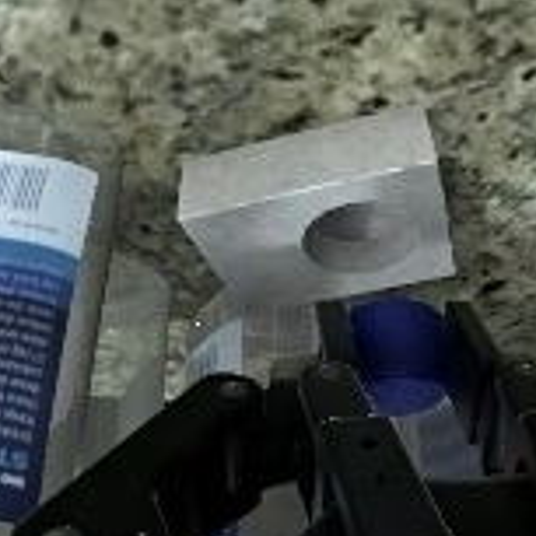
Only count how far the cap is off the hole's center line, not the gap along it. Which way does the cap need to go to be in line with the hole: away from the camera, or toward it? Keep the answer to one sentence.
It needs to go away from the camera.
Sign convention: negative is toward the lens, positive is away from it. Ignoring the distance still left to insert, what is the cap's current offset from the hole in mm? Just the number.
-3.8
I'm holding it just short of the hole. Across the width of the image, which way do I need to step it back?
To the left.
